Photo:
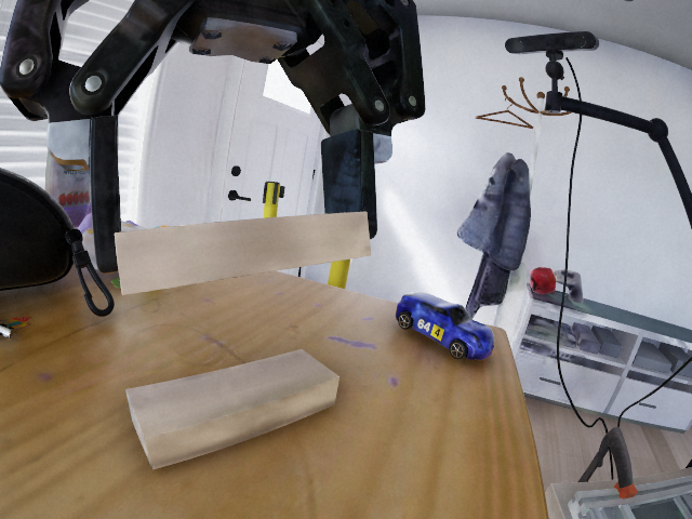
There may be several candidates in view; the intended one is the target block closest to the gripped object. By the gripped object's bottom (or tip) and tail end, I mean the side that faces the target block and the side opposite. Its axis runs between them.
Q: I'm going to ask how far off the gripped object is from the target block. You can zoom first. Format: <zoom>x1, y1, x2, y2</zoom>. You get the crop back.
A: <zoom>90, 70, 470, 450</zoom>
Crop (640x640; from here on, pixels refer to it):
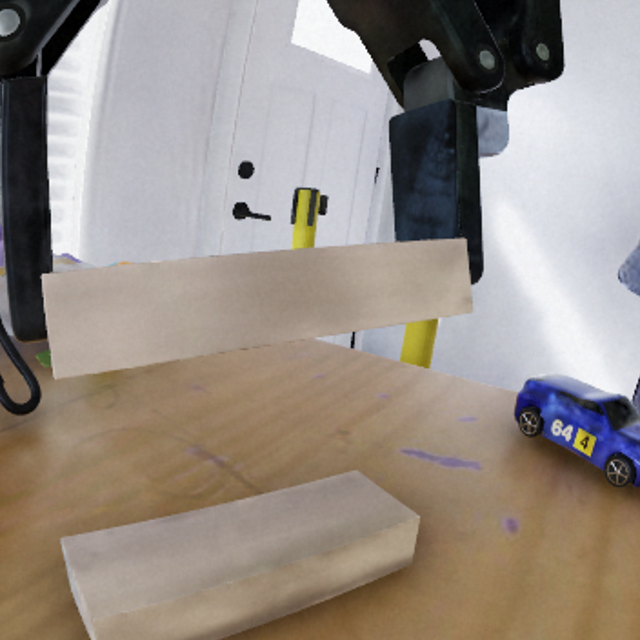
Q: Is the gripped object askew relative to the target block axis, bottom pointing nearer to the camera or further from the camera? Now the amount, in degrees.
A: nearer, 13°
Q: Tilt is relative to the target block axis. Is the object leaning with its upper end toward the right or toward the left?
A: Its upper end is leaning toward the left.
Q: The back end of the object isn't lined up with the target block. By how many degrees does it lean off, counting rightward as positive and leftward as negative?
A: -12°
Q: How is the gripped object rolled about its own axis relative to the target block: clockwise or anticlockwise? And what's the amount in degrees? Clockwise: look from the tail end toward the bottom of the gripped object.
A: clockwise, 7°
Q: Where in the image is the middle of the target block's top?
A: (249, 532)
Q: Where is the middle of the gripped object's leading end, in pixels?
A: (267, 339)
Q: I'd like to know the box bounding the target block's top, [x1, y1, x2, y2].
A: [58, 468, 423, 621]
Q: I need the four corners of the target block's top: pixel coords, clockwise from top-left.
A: (58, 536), (357, 468), (423, 516), (90, 621)
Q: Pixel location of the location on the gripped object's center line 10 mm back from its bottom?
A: (261, 282)
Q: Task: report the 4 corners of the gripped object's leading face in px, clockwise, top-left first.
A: (56, 366), (403, 313), (474, 312), (54, 380)
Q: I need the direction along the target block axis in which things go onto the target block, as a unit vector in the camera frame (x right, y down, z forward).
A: [-0.16, 0.96, 0.23]
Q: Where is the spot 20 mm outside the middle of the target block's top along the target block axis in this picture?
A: (251, 449)
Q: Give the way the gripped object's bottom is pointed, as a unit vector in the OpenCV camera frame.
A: [0.10, 0.99, 0.08]
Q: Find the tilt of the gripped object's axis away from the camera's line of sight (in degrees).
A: 85°
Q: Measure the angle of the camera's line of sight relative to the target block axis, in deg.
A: 53°
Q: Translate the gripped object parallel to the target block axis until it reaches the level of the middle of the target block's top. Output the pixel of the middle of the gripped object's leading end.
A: (258, 534)
